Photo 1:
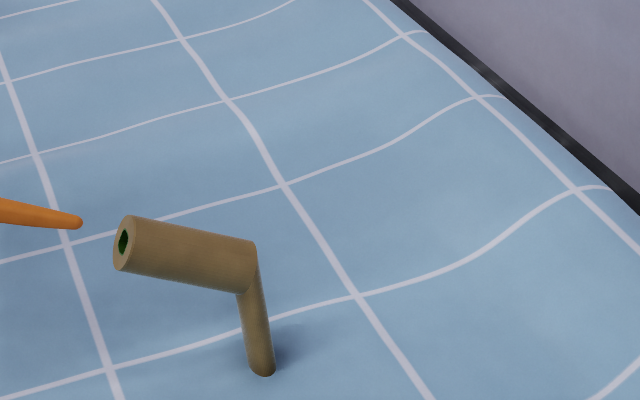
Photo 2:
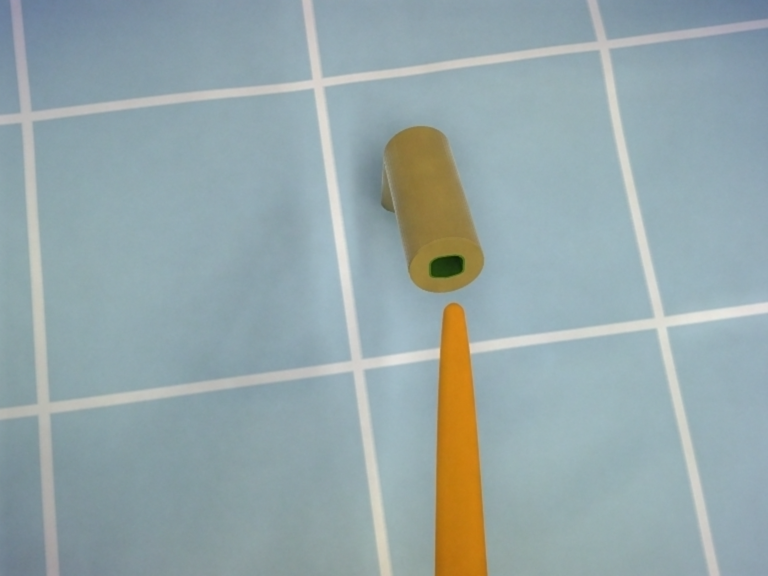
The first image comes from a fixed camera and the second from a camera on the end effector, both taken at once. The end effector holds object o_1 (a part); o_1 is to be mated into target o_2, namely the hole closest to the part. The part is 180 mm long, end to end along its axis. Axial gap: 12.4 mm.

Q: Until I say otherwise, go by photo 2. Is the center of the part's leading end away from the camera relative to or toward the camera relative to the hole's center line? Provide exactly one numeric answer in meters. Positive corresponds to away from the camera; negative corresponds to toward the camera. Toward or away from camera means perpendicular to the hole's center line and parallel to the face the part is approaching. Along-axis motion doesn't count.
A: -0.003
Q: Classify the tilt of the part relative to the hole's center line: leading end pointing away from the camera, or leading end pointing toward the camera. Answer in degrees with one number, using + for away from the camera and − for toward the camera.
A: -4
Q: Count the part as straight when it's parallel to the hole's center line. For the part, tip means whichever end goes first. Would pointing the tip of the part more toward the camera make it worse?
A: Yes
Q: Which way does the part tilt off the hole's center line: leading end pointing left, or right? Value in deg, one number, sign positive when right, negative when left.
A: 11
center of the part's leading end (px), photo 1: (83, 224)
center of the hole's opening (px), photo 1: (123, 242)
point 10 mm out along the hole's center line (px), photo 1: (89, 235)
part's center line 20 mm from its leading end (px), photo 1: (10, 210)
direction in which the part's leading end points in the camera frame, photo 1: [0.95, 0.18, 0.25]
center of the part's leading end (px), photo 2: (453, 304)
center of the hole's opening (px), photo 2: (446, 267)
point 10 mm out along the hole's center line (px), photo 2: (456, 302)
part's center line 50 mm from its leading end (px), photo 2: (459, 557)
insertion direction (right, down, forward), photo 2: [-0.14, -0.73, 0.67]
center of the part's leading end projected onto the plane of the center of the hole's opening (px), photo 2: (441, 259)
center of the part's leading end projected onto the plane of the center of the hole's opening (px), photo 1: (125, 232)
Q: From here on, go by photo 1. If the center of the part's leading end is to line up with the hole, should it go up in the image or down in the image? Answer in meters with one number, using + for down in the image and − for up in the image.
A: 0.003
